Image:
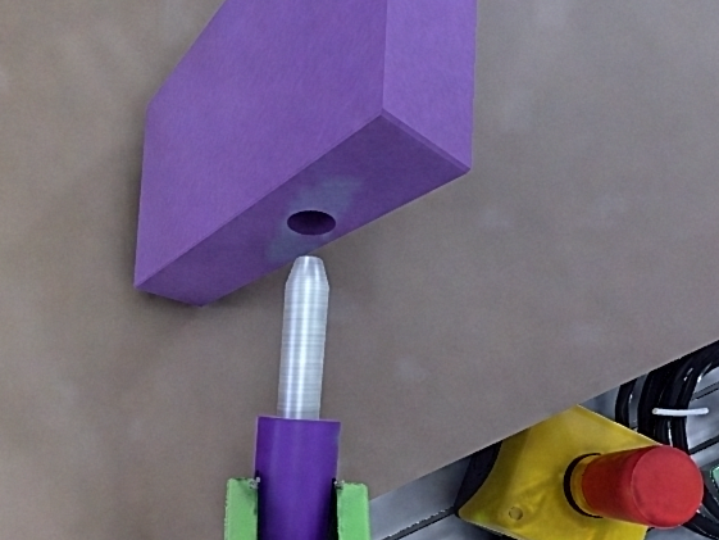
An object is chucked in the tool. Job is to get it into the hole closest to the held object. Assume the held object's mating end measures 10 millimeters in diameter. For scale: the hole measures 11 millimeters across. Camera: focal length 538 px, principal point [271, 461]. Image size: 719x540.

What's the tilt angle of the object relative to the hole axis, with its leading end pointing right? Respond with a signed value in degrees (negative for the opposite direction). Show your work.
Leading end at [309, 259]
50 mm back along its center line: [293, 475]
If it were straight, that would be at [297, 477]
The difference has a component of 4.0 px left
At about 4.33 px/mm, that's 4.0 / 4.33 = 0.9 mm
Its back end leans asin(0.9 / 50) = 1° that way, so its leading end points right
=> 1
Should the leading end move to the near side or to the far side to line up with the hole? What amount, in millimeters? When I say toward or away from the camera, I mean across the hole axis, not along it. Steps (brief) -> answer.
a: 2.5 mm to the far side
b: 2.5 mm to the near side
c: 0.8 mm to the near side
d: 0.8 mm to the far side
Leading end at [309, 259], hole at [311, 223]
Gap along the axis ≈ 7.1 mm
Pushed straight in, it lands at [310, 228]
Its miss has a component of 5.5 px to the far side
Scale that way ≈ 2.2 px/mm
Offset = 5.5 / 2.2 = 2.5 mm
=> b
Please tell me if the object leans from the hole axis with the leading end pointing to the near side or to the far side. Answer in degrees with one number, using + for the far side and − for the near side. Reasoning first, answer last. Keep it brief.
If it were straight, the object would be seen about 66° from end-on
It's seen about 76° from end-on
Its back end leans 76 - 66 = 10° to the far side, so its leading end points to the near side
=> -10
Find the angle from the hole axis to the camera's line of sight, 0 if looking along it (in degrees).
63°
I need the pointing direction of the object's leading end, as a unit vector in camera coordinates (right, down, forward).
[0.07, -0.99, -0.11]
